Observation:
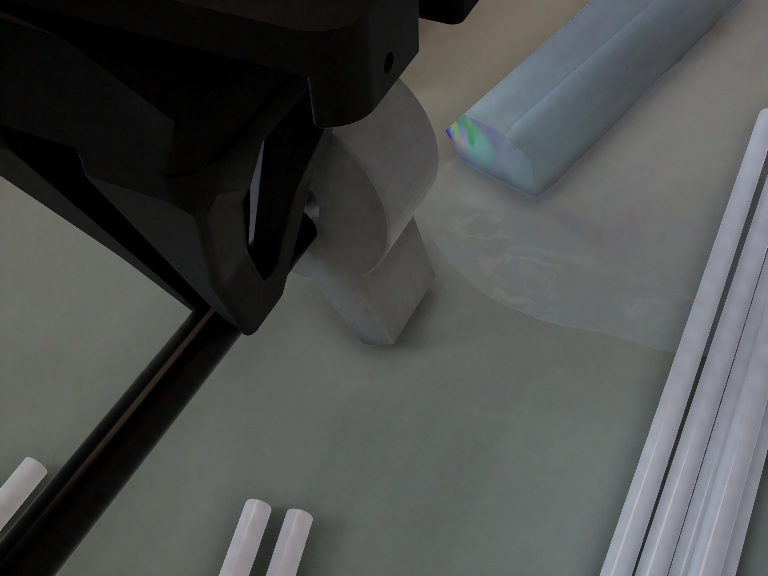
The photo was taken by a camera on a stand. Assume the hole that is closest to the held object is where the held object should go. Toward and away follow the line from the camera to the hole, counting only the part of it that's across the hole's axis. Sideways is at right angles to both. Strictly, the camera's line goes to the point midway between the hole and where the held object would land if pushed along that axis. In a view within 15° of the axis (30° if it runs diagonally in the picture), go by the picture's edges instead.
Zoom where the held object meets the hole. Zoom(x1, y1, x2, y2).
zoom(170, 140, 390, 360)
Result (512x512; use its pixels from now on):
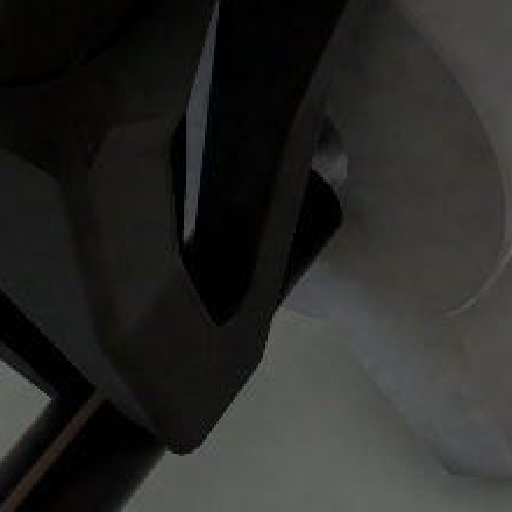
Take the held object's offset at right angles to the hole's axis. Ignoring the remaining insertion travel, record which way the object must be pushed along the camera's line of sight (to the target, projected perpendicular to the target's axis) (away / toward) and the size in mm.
Toward, 5.7 mm
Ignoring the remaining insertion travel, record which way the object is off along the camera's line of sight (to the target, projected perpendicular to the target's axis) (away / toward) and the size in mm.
Away, 5.7 mm
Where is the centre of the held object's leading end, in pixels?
(293, 197)
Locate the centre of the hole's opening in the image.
(275, 136)
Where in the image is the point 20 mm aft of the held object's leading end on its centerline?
(190, 325)
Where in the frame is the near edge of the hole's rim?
(307, 95)
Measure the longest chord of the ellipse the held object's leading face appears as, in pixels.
111 px
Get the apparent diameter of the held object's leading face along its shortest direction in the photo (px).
68 px
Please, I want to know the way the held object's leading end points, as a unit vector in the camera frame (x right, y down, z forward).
[0.44, -0.66, 0.61]
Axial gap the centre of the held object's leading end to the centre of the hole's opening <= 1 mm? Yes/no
Yes
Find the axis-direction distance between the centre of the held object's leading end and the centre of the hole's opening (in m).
0.0003 m
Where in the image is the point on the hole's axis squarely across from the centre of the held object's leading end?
(274, 138)
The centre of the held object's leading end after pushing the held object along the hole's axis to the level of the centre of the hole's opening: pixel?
(294, 196)
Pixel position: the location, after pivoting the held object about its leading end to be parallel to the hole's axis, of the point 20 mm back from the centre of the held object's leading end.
(189, 327)
